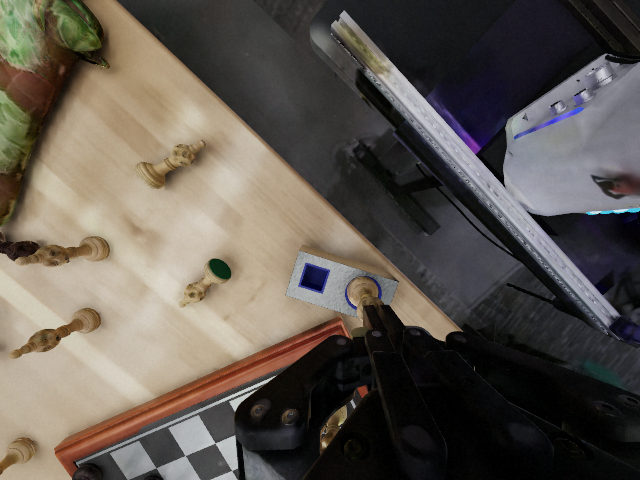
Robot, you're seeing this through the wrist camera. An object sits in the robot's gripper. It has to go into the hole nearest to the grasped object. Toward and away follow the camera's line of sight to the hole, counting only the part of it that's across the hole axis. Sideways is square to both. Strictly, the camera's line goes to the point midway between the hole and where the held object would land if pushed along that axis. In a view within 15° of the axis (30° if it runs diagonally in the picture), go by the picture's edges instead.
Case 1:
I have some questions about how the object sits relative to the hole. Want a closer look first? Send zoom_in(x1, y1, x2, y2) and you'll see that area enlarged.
zoom_in(300, 250, 400, 350)
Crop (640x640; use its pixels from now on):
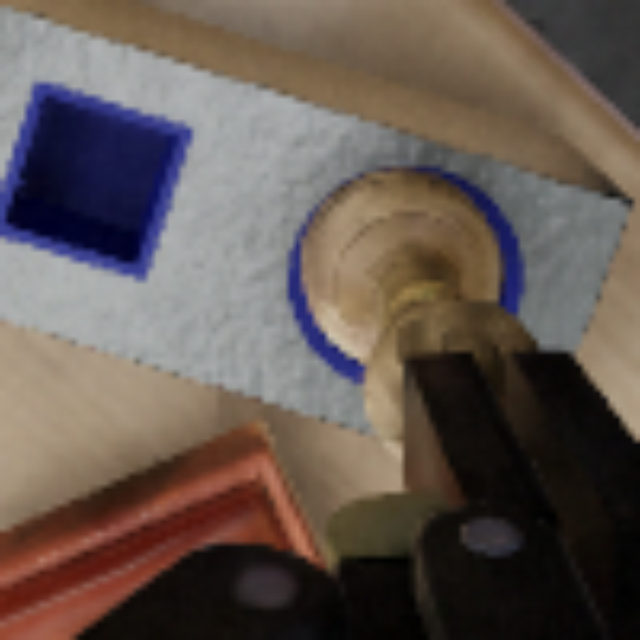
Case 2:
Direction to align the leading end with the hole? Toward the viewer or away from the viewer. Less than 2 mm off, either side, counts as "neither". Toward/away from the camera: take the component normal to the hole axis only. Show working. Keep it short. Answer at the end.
Leading end at (396,259), hole at (405,279)
Gap along the axis ≈ 1.5 mm
Pushed straight in, it lands at (394,255)
Its miss has a component of 26.0 px toward the viewer
Scale that way ≈ 6.54 px/mm
Offset = 26.0 / 6.54 = 4.0 mm
So: away
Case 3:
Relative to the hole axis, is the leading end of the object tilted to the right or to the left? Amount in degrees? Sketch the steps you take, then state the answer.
Leading end at (396,259)
30 mm back along its center line: (436,343)
If it were straight, that would be at (434,340)
The difference has a component of 0.8 px to the right
At about 7.93 px/mm, that's 0.8 / 7.93 = 0.1 mm
Its back end leans asin(0.1 / 30) = 0° that way
So: 0°
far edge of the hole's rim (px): (445,365)
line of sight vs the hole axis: 22°
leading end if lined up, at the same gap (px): (407,283)
